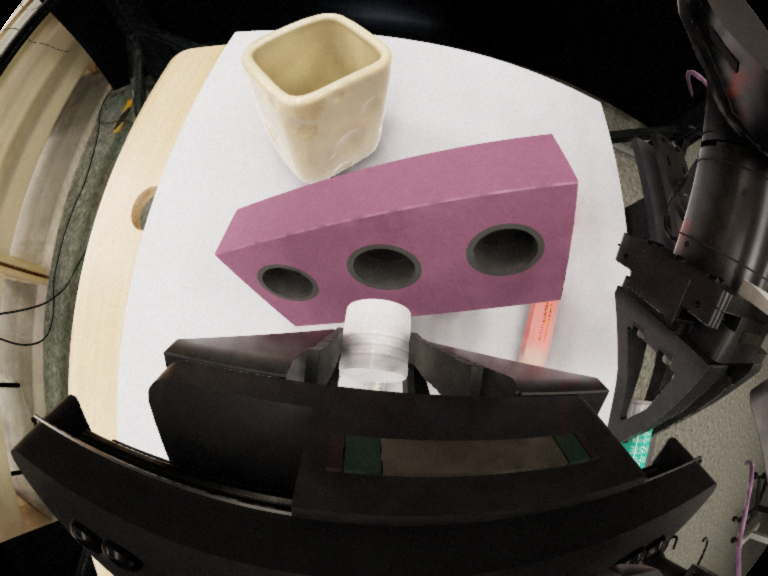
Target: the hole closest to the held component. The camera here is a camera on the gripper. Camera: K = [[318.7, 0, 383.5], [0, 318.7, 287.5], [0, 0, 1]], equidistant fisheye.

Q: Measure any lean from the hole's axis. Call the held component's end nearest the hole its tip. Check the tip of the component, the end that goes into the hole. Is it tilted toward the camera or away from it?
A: Toward the camera
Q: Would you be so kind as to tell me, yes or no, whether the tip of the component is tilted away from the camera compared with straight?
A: No
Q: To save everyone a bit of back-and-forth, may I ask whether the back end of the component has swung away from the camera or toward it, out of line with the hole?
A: Away
